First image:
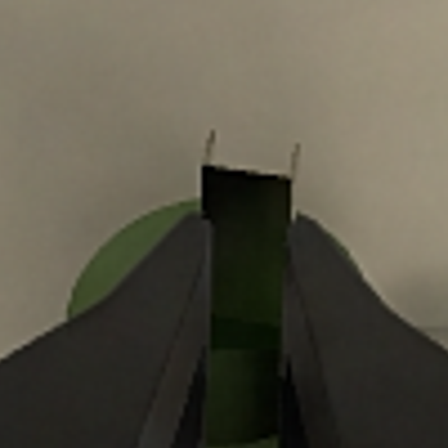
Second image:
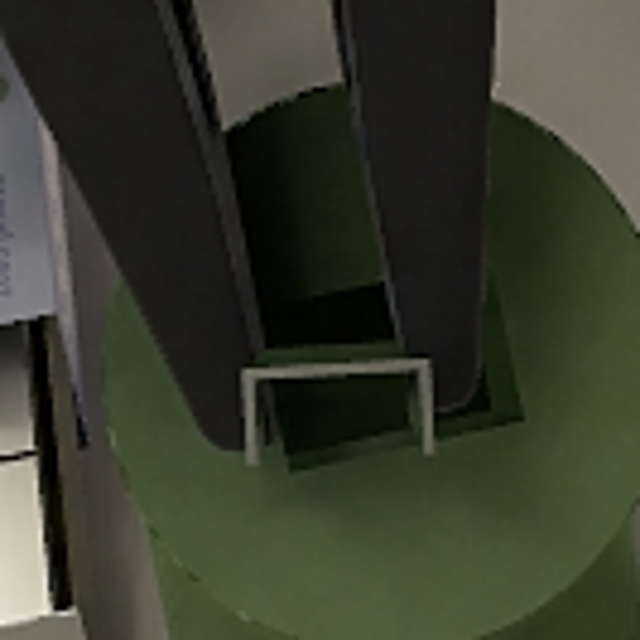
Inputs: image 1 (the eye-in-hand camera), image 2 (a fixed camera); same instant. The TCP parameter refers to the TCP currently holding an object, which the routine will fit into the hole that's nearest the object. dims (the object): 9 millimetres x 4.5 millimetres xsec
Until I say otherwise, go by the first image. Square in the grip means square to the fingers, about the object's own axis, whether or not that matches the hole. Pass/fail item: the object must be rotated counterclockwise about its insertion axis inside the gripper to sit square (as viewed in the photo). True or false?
True
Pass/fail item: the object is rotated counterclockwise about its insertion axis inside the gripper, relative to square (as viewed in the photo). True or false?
False
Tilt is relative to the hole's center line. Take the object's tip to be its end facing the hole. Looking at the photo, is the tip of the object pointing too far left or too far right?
It's pointing too far left.
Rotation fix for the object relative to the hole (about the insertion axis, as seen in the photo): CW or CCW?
CCW
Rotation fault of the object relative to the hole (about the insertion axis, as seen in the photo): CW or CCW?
CW
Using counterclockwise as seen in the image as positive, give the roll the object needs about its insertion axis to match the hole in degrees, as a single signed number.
9
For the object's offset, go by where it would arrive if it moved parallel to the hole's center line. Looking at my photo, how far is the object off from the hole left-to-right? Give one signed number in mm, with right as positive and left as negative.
+3.3 mm
